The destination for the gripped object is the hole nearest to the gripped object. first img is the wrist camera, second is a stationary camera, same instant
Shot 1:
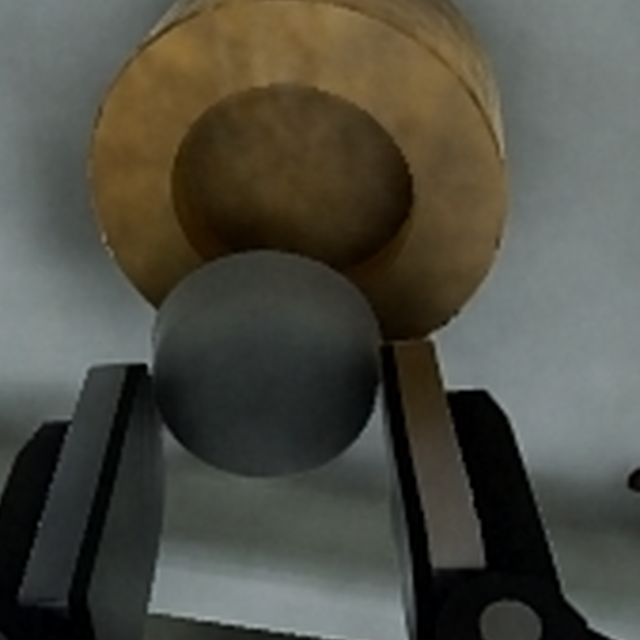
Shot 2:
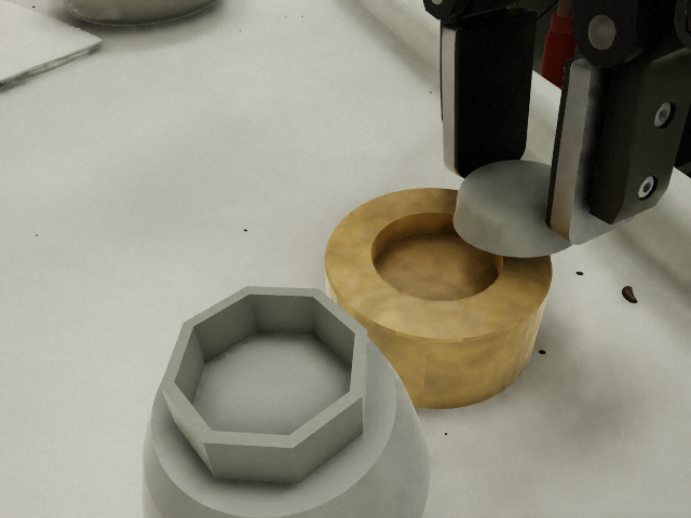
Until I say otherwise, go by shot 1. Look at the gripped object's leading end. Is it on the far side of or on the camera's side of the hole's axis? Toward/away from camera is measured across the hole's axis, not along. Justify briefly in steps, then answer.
Shot 1: leading end at [266, 350], hole at [290, 198]
Shot 2: leading end at [516, 221], hole at [436, 253]
Let g be the gap along the axis, d the offset away from shot 1's camera, and s the offset to the right in shot 1
s ≈ 2.4 mm
In shot 1 it looks 19.6 mm out along the axis: 0.49 g + 0.87 d - 0.02 s = 19.6
In shot 2 it looks 9.4 mm out along the axis: 0.74 g + 0.22 d + 0.63 s = 9.4
Solving: g = 4.7 mm, d = 19.9 mm
Answer: Far side
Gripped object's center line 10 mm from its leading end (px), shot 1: [264, 401]
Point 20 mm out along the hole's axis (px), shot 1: [263, 285]
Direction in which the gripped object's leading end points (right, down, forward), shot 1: [0.03, -0.39, 0.92]
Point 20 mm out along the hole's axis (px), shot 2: [442, 184]
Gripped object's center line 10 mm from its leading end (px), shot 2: [520, 183]
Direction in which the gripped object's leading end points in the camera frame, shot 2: [0.08, 0.81, 0.58]
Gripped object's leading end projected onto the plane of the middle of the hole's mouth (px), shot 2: [513, 235]
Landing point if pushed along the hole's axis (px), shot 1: [272, 329]
